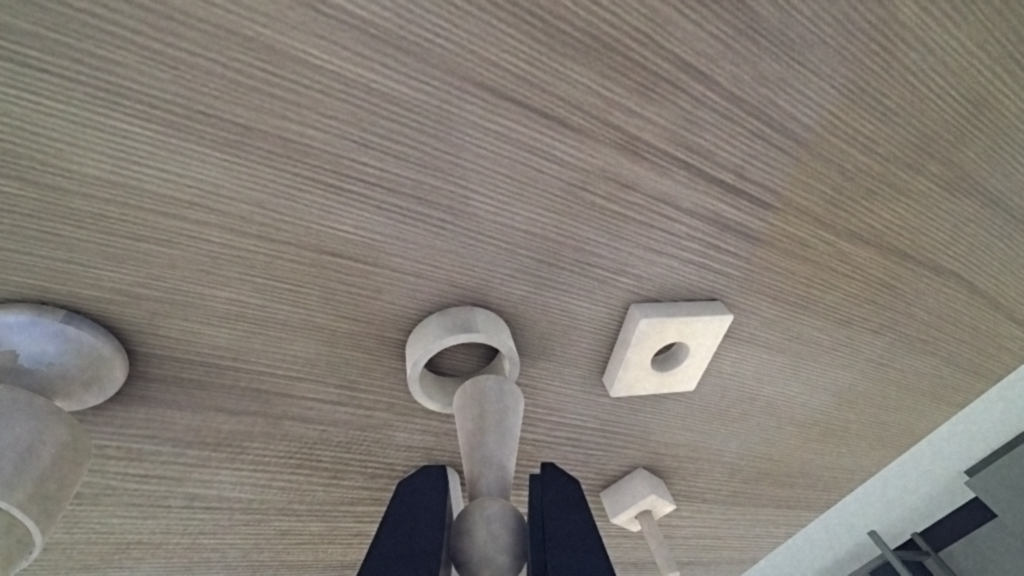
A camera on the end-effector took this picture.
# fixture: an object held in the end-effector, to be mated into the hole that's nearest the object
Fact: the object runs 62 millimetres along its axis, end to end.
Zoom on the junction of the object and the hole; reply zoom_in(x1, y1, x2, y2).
zoom_in(300, 156, 720, 576)
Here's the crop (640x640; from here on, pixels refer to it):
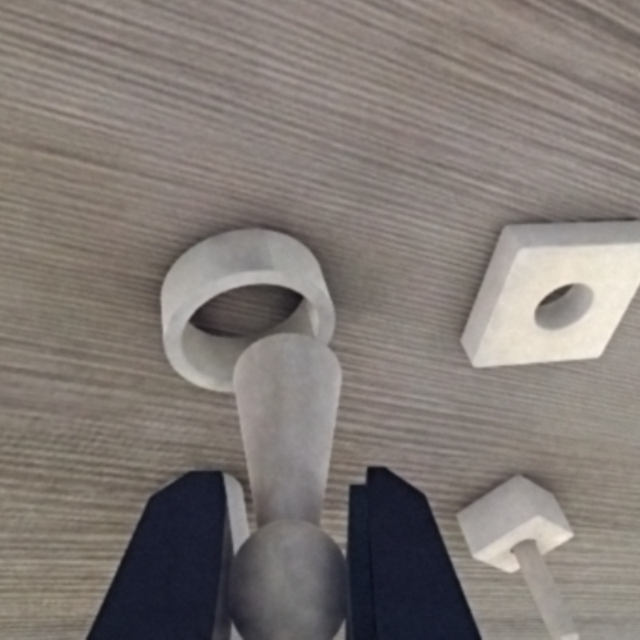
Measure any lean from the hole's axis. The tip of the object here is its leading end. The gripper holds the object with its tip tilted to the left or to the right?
The tip is tilted to the right.
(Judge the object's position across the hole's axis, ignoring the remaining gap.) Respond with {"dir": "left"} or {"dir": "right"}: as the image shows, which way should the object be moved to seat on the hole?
{"dir": "left"}
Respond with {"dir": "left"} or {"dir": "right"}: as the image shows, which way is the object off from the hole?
{"dir": "right"}
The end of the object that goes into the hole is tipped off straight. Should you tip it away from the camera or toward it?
toward
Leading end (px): (287, 376)
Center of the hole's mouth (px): (252, 336)
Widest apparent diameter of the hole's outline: 139 px
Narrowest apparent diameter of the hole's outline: 93 px
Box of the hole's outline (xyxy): [182, 285, 319, 382]
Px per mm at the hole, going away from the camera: 2.9
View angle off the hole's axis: 47.5°
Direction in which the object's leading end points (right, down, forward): [-0.05, -0.43, 0.90]
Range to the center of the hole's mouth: 17.5 cm
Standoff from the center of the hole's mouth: 13.8 mm
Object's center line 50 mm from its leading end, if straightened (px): (342, 603)
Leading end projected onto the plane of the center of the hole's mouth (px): (277, 331)
